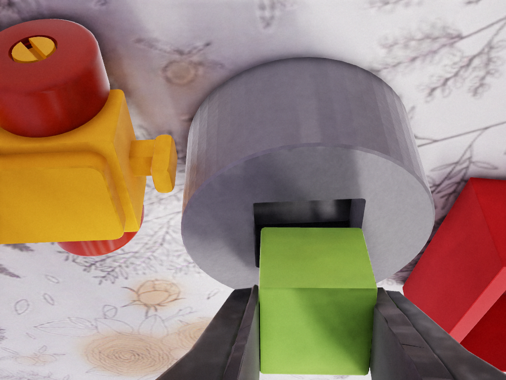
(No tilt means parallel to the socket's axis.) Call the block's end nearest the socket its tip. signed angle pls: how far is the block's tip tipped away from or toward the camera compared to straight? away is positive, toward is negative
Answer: +21.2°
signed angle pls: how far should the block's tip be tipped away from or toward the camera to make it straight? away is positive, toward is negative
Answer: -21.2°
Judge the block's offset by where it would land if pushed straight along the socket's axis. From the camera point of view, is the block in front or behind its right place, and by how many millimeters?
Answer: Behind, 6.1 mm
